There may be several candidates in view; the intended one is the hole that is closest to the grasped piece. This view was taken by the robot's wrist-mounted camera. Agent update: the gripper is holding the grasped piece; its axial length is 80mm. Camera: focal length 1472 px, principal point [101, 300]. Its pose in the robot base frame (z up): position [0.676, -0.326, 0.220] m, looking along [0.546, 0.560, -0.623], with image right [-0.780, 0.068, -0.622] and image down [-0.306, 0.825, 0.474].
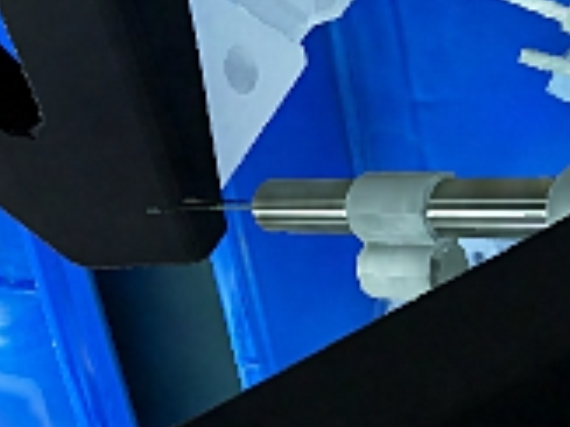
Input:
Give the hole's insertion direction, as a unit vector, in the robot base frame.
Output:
[0.93, 0.38, 0.00]

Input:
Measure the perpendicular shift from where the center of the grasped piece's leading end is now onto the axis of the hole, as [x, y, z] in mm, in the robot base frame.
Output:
[1.8, -4.5, -12.9]

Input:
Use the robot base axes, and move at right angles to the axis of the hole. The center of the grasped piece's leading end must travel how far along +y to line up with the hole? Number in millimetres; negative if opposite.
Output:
-4.5

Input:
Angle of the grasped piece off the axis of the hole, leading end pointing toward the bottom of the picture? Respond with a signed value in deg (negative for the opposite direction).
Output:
-4

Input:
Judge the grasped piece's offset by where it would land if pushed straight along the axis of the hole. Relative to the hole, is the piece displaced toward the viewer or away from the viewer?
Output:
Toward the viewer

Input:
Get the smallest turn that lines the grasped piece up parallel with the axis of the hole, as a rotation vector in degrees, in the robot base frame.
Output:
[3, -7, 2]

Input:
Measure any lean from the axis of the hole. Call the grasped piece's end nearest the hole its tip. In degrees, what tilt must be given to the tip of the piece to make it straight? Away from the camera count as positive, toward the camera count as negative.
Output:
-7°

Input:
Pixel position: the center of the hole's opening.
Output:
[238, 70]

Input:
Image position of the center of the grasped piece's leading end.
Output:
[158, 204]

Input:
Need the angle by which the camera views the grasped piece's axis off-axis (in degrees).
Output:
40°

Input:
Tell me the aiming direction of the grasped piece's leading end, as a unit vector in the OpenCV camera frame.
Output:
[-0.61, -0.06, 0.79]

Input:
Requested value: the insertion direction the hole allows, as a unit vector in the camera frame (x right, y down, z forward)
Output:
[-0.69, 0.03, 0.72]

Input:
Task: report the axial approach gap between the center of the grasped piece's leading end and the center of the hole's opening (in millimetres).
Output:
0.1 mm

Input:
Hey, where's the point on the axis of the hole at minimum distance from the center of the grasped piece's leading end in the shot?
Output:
[239, 70]

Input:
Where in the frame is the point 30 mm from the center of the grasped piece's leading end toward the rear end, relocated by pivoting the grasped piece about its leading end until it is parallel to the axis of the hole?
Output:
[552, 163]

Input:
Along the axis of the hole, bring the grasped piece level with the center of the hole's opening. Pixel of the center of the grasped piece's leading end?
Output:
[156, 204]

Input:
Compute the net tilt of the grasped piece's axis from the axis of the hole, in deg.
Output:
8°
